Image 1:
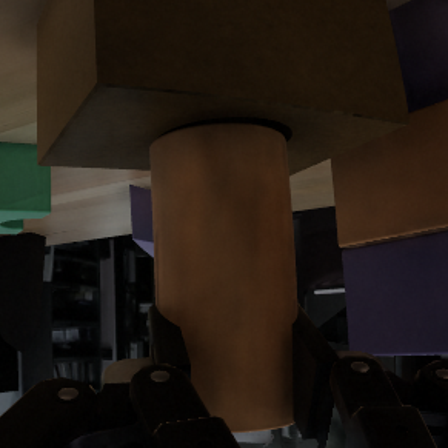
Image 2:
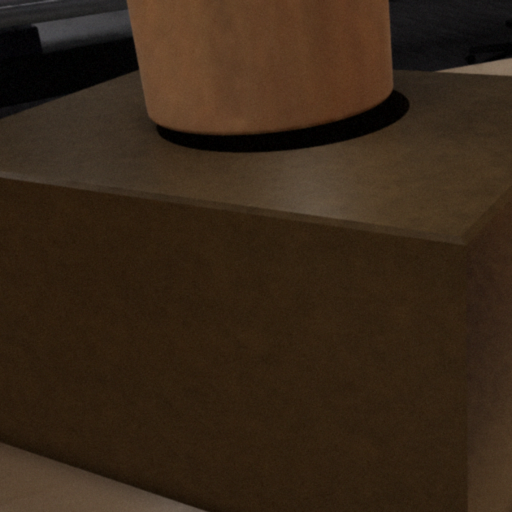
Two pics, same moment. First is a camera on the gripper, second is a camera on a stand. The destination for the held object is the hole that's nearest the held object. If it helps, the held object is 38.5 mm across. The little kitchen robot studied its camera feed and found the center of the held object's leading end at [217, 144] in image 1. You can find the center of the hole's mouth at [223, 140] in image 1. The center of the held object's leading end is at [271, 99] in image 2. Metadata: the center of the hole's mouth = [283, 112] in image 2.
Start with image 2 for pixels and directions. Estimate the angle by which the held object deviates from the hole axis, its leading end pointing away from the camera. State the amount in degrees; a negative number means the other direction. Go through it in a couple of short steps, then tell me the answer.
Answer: If it were straight, the held object would be seen about 76° from end-on
It's seen about 76° from end-on
Its back end leans 76 - 76 = 0°
=> 0
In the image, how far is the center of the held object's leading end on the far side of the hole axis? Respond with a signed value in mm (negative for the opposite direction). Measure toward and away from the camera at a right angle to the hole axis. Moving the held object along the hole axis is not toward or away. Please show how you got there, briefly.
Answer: Image 2: leading end at [271, 99], hole at [283, 112]
Image 1: leading end at [217, 144], hole at [223, 140]
Let g be the gap along the axis, d the offset away from image 2's camera, and s the offset to the right in image 2
s ≈ -1.7 mm
In image 2 it looks 2.1 mm out along the axis: 0.97 g + 0.26 d = 2.1
In image 1 it looks 1.0 mm out along the axis: 0.96 g - 0.29 d - 0.02 s = 1.0
Solving: g = 1.6 mm, d = 2.0 mm
=> +2.0
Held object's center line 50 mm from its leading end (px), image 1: [227, 326]
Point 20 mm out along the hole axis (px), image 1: [229, 210]
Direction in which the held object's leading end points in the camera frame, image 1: [-0.02, -0.99, 0.13]
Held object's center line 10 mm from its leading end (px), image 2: [263, 33]
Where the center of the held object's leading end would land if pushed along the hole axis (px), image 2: [272, 109]
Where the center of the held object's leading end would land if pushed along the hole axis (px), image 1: [217, 139]
